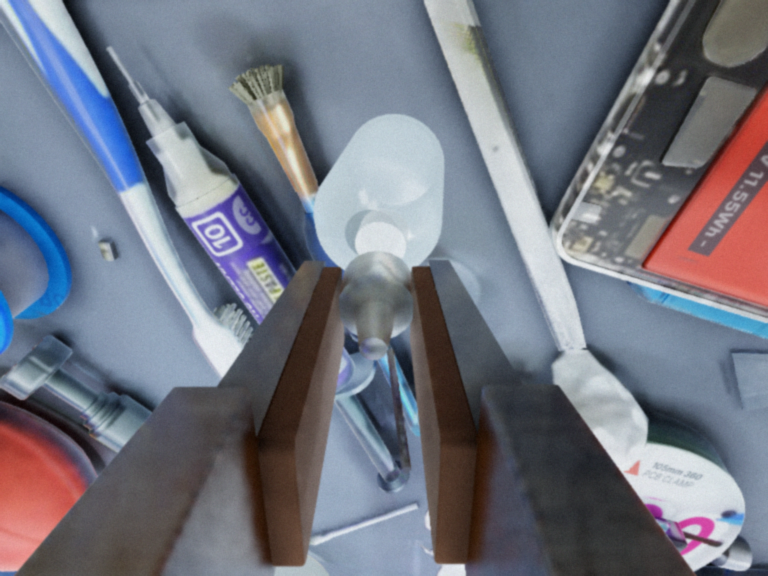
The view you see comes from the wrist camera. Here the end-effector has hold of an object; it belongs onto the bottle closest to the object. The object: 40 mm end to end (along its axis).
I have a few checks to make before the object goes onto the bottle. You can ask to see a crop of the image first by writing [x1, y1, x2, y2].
[210, 130, 520, 440]
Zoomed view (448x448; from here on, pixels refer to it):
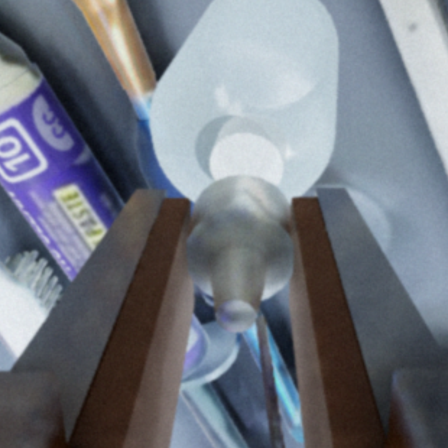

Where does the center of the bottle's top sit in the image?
(246, 166)

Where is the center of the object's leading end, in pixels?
(242, 220)

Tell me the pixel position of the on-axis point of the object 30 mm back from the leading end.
(230, 387)

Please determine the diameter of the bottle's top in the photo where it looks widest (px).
74 px

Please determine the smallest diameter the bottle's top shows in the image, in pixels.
65 px

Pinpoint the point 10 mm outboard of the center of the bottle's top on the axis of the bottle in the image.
(236, 206)

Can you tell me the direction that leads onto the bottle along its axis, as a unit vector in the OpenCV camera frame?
[0.11, -0.54, 0.84]

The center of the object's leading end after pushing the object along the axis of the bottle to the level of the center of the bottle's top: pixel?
(247, 200)

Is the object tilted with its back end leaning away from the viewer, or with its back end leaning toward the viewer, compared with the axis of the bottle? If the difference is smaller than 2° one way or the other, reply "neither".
Toward

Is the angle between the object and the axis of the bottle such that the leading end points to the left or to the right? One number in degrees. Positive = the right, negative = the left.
-4

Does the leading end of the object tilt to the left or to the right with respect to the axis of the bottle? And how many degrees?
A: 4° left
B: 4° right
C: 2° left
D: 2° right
A

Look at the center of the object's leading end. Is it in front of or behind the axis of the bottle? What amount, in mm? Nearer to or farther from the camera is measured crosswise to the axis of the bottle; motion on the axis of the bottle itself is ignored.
Behind, 5 mm

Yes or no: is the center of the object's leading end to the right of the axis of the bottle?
Yes

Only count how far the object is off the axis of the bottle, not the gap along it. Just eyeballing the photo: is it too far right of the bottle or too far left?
It's too far right.

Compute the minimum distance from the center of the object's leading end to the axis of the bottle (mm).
5 mm
